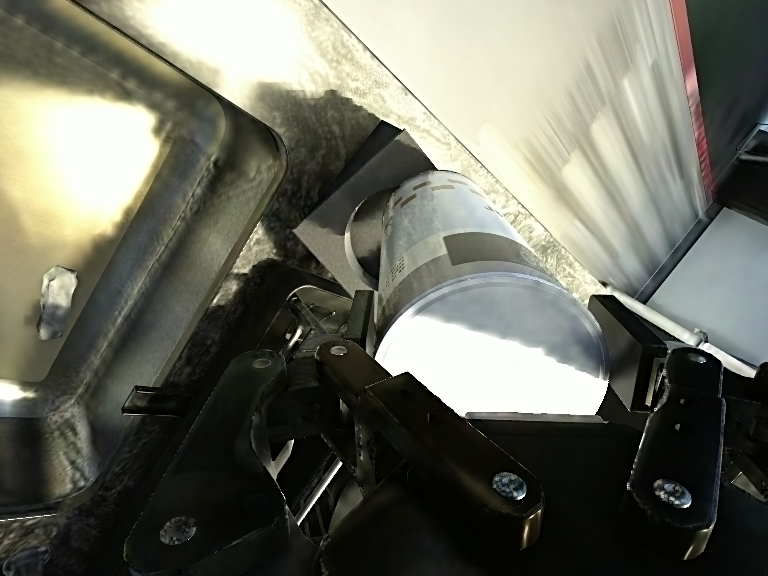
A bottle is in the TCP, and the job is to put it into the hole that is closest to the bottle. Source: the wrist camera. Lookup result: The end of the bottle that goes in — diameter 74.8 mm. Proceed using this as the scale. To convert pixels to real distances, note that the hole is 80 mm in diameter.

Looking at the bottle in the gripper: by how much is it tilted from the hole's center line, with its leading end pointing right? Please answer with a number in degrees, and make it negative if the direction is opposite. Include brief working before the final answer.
Leading end at (437, 225)
50 mm back along its center line: (445, 250)
If it were straight, that would be at (440, 238)
The difference has a component of 5.2 px right
At about 1.76 px/mm, that's 5.2 / 1.76 = 3.0 mm
Its back end leans asin(3.0 / 50) = 3° that way, so its leading end points left
=> -3

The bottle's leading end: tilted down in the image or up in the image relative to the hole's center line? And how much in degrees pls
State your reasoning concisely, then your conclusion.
Leading end at (437, 225)
50 mm back along its center line: (445, 250)
If it were straight, that would be at (440, 238)
The difference has a component of 12.5 px down in the image
At about 1.72 px/mm, that's 12.5 / 1.72 = 7.3 mm
Its back end leans asin(7.3 / 50) = 8° that way, so its leading end points up in the image
=> 8° up

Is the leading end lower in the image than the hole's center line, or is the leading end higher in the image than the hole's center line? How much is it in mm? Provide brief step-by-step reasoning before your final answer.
Leading end at (437, 225), hole at (399, 243)
Gap along the axis ≈ 16.9 mm
Pushed straight in, it lands at (436, 222)
Its miss has a component of 21.6 px up in the image
Scale that way ≈ 1.38 px/mm
Offset = 21.6 / 1.38 = 15.7 mm
=> 15.7 mm higher
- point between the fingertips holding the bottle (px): (475, 309)
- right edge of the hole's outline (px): (454, 244)
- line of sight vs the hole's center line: 11°
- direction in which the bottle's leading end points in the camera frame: [0.01, -0.41, 0.91]
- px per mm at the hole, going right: 1.4
